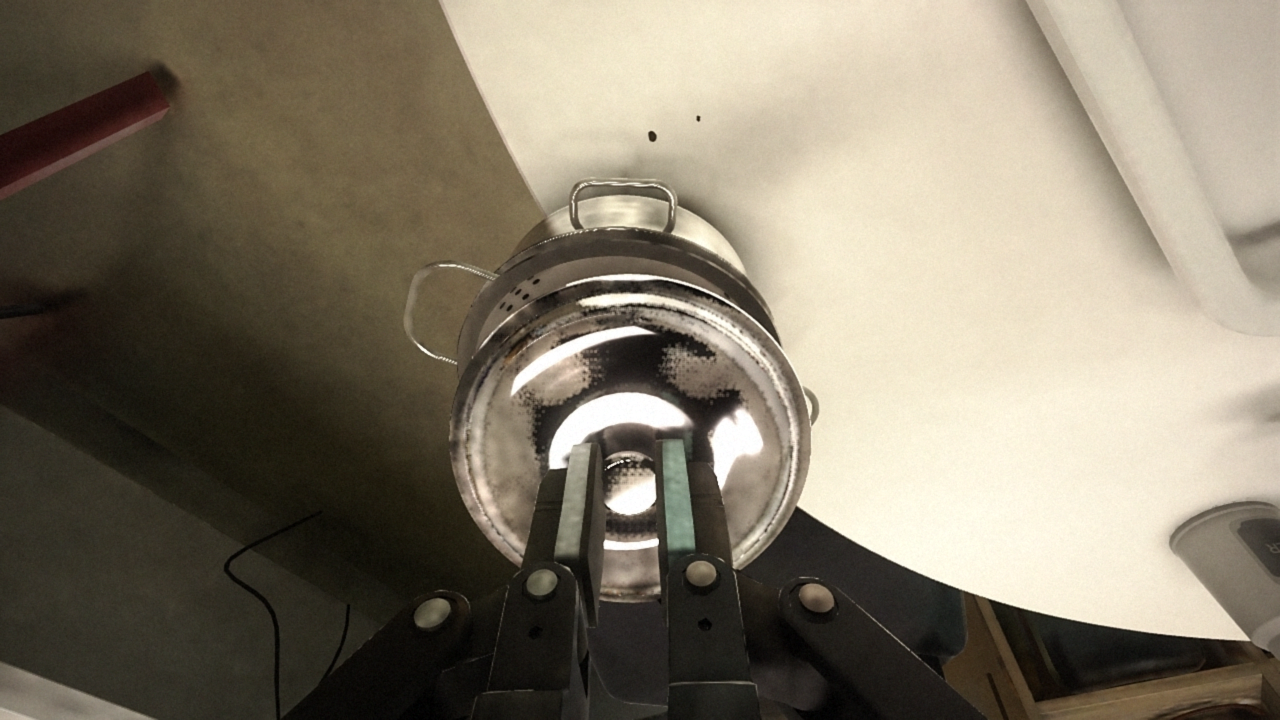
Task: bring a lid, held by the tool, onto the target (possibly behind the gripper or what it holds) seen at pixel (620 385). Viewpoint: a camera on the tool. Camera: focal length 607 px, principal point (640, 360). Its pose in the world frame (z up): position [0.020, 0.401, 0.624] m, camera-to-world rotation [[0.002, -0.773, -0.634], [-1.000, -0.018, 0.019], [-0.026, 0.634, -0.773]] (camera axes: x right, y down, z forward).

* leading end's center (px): (630, 452)
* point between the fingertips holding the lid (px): (628, 473)
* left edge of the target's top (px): (456, 375)
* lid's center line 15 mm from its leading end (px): (628, 480)
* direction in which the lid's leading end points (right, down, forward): [0.01, -0.32, 0.95]
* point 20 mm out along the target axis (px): (617, 433)
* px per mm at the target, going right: 3.2
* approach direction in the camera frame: [0.03, -0.63, 0.77]
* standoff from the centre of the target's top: 28.7 mm
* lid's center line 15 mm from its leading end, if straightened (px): (627, 497)
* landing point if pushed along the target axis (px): (633, 382)
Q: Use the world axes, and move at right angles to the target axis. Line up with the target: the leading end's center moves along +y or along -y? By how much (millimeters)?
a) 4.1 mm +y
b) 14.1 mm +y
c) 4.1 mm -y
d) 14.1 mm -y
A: a
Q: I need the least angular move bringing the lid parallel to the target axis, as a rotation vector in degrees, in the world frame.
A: [-1, -21, 0]
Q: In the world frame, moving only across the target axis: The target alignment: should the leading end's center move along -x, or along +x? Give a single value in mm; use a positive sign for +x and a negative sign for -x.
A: -1.6
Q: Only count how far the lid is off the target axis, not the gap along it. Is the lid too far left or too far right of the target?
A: right
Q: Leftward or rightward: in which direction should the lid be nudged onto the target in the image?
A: Leftward
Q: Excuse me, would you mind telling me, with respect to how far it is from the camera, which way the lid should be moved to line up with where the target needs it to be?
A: Farther from the camera
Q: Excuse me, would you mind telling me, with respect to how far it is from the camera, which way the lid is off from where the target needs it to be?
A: Too near the camera
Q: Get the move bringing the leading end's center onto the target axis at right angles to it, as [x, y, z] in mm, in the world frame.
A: [-1.6, 4.1, 0.0]
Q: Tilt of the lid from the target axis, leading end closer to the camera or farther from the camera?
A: farther
